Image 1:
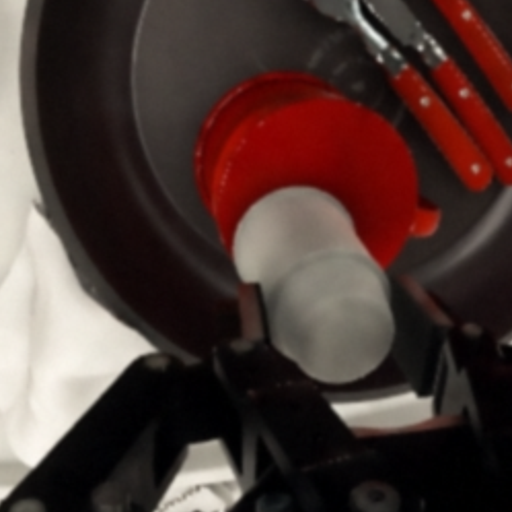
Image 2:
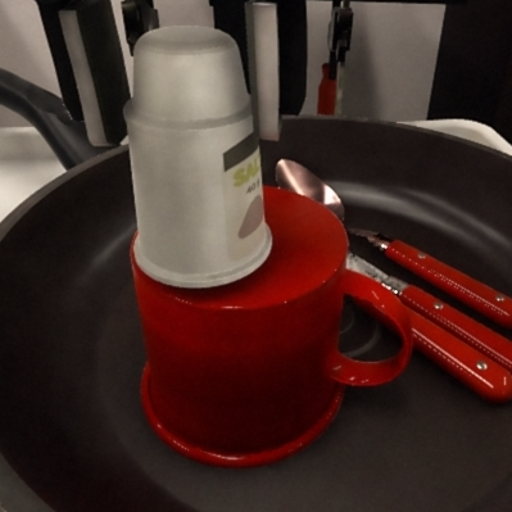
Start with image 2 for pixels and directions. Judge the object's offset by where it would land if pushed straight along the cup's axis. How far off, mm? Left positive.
13.6 mm
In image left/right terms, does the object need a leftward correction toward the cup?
No
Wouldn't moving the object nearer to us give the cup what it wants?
No
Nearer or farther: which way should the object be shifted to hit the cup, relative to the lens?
Farther
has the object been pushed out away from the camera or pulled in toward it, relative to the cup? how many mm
pulled in toward the camera, 11.9 mm
